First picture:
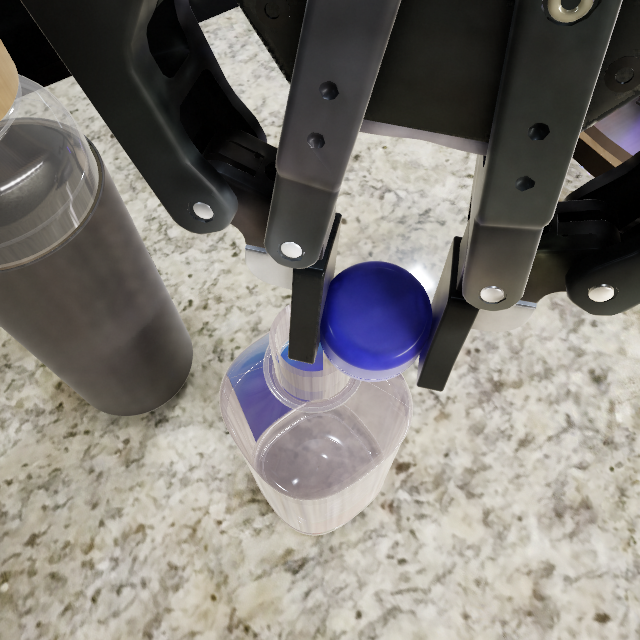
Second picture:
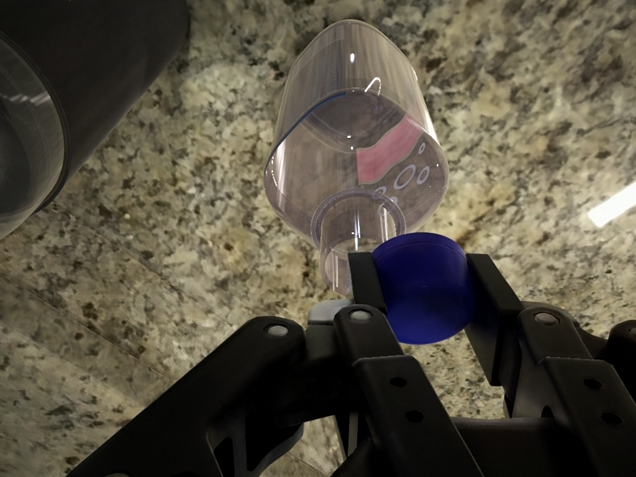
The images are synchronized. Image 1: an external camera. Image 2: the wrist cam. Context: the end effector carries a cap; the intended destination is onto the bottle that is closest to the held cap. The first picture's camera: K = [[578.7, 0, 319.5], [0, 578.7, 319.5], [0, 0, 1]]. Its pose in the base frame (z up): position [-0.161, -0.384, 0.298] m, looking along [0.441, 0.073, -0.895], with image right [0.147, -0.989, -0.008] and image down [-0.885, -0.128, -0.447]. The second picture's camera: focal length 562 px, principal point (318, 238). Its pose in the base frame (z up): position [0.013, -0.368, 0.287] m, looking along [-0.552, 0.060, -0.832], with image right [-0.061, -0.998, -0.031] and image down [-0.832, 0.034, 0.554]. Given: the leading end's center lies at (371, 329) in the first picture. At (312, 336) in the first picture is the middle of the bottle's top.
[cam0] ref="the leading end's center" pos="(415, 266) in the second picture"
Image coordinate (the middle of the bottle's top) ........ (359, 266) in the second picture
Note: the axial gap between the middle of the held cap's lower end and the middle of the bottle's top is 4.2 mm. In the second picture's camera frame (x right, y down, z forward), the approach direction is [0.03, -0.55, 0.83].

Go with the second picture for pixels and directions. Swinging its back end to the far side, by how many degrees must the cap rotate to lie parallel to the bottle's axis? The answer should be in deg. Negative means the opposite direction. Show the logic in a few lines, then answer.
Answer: If it were straight, the cap would be seen about 37° from end-on
It's seen about 50° from end-on
Its back end leans 50 - 37 = 13° to the far side, so its leading end points to the near side
=> -13
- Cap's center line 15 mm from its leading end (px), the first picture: (375, 316)
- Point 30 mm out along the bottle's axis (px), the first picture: (310, 284)
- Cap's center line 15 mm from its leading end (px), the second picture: (421, 306)
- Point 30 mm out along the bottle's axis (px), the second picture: (363, 333)
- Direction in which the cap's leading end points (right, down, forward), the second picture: [0.00, -0.72, 0.69]
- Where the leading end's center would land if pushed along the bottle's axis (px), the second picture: (413, 258)
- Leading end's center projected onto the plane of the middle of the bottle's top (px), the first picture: (370, 335)

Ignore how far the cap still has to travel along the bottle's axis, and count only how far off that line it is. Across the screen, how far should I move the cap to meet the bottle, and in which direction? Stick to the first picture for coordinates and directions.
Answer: 16.7 mm to the left

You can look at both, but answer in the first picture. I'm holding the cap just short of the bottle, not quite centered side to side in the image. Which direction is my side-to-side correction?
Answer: Leftward.
